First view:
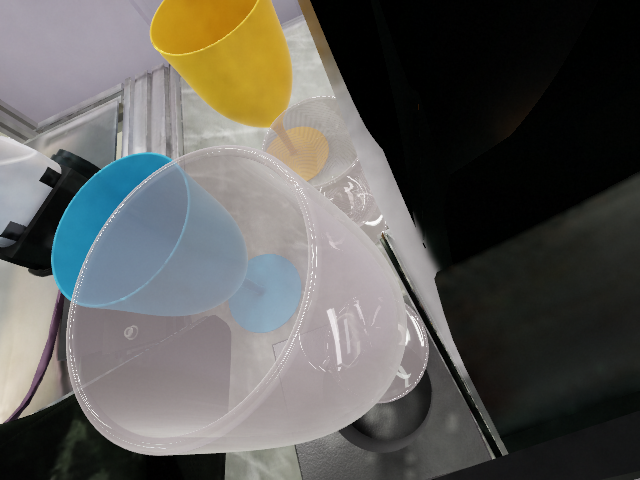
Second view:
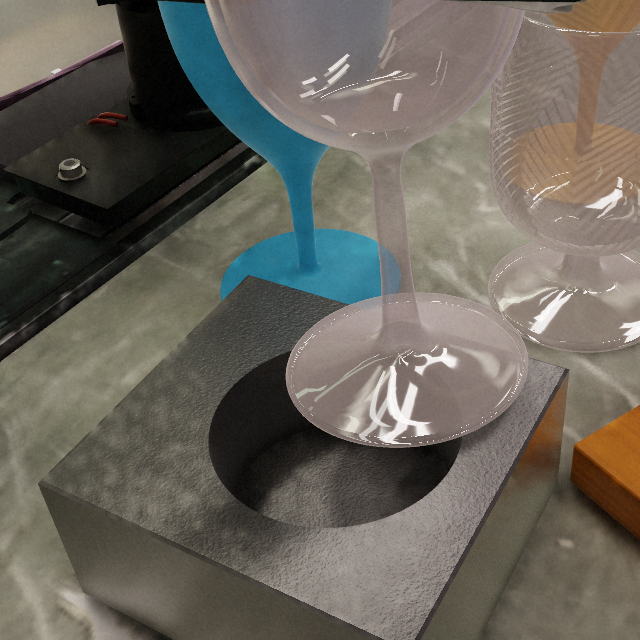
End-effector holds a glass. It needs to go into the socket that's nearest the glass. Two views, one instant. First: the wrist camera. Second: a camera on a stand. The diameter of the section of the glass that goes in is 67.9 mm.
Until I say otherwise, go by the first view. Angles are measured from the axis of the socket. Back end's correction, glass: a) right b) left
a
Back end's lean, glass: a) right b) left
b
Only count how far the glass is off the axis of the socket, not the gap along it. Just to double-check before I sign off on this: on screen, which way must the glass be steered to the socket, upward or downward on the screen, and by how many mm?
Downward, 26.4 mm
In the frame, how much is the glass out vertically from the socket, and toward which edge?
26.4 mm, toward the top edge
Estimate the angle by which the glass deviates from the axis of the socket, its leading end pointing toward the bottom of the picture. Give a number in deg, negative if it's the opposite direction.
+1
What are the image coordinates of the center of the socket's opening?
(374, 388)
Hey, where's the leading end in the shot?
(374, 344)
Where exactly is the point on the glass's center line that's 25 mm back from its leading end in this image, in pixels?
(364, 341)
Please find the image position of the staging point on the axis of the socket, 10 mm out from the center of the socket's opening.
(372, 389)
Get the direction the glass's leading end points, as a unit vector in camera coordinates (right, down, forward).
[0.37, 0.36, 0.86]
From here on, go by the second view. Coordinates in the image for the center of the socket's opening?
(334, 425)
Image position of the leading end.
(405, 367)
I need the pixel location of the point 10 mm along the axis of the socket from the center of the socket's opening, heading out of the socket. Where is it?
(331, 399)
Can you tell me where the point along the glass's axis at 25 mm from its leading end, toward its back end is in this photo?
(398, 293)
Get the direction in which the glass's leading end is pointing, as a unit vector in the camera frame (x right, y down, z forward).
[0.13, 0.81, 0.57]
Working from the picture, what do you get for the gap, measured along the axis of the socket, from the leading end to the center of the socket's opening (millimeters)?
4.9
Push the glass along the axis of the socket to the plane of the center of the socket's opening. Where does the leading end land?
(406, 379)
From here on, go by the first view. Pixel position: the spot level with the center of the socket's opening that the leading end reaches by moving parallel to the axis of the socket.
(375, 345)
